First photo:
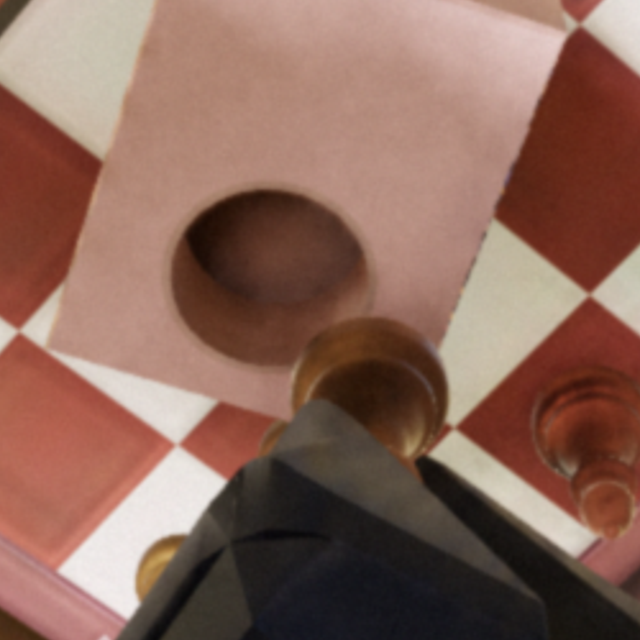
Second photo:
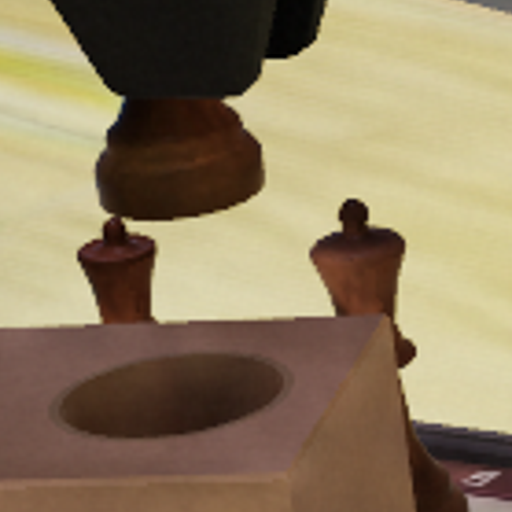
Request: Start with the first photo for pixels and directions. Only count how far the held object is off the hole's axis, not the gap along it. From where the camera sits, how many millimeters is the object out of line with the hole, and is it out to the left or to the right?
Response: 10.8 mm, to the right

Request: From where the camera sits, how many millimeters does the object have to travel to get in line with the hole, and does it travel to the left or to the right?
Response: 10.8 mm, to the left

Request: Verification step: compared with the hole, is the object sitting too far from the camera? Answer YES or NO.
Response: YES
